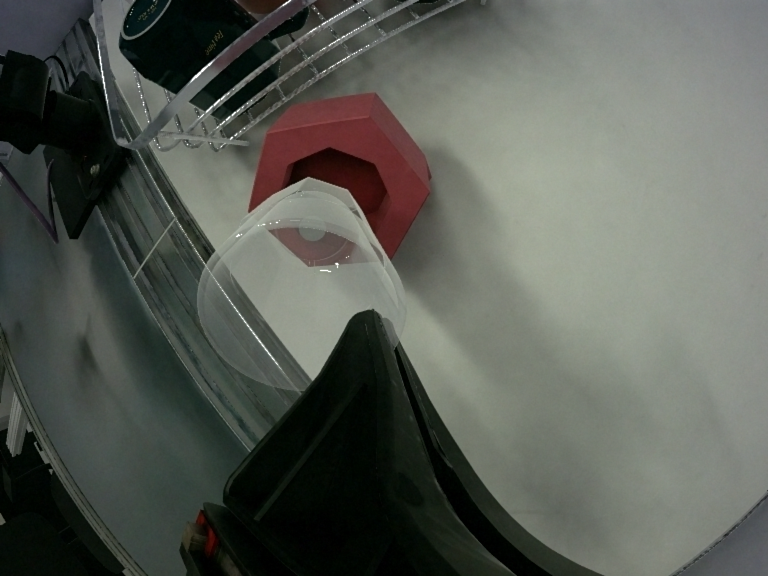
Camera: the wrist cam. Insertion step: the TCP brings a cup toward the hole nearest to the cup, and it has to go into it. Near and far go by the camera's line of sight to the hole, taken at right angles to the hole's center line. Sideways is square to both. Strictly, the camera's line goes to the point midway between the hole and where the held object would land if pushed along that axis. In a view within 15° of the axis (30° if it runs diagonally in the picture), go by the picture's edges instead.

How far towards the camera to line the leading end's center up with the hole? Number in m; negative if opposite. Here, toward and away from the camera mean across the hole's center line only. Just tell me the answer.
0.010
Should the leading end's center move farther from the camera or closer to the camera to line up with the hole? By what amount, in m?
Closer, 0.010 m
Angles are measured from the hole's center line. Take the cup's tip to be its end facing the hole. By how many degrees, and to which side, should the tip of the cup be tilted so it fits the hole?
4° to the right
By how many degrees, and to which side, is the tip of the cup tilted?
4° to the left
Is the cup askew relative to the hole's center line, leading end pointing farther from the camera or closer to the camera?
Farther
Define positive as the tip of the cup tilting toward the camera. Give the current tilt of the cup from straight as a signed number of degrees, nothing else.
-13
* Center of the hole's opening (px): (333, 201)
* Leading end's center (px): (312, 226)
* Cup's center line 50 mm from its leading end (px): (304, 282)
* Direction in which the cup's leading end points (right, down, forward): [-0.11, -0.54, 0.83]
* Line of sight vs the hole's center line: 32 degrees
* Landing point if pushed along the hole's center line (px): (316, 214)
